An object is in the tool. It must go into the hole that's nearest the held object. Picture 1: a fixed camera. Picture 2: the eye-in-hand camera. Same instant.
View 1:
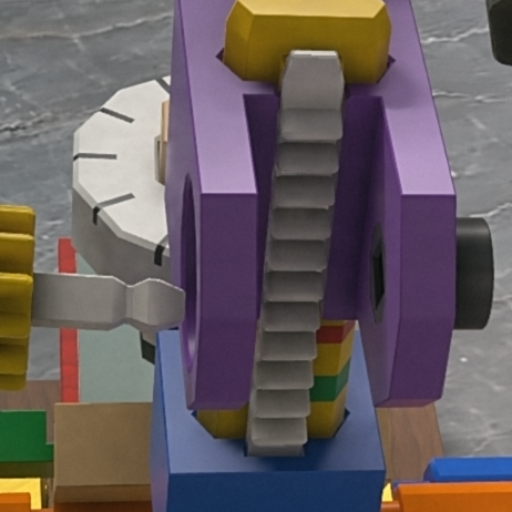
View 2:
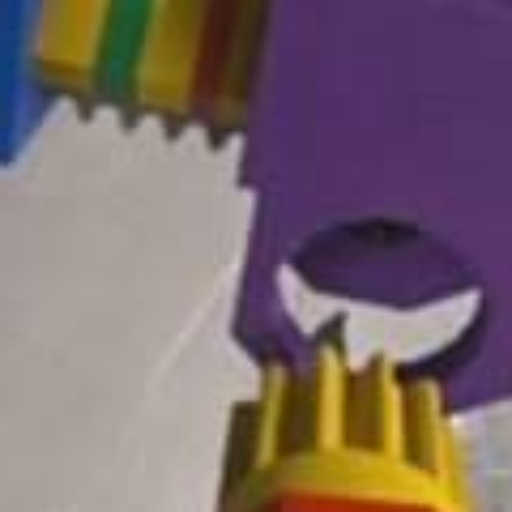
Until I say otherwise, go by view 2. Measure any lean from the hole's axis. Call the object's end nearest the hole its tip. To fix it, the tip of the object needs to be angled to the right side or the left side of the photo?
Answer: It needs to be angled to the right side.
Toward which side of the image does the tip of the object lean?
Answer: Left
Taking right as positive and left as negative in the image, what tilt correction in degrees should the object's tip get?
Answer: 3°
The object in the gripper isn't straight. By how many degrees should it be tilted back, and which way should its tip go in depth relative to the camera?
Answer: 2°, tip toward the camera
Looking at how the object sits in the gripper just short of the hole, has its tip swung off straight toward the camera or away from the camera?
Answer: Its tip has swung 2° away from the camera.
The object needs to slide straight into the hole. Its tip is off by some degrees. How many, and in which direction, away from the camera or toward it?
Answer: 2 degrees, away from the camera.
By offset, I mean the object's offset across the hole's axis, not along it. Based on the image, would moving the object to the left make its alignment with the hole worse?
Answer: Yes
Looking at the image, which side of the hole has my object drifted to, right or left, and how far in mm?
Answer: Left, 4.5 mm
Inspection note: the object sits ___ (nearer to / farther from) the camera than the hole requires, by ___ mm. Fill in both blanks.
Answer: Farther from, 2.3 mm
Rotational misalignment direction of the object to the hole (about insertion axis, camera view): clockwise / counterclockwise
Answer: clockwise
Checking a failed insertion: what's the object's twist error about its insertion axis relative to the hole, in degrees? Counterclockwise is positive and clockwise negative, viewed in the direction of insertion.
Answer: -9°
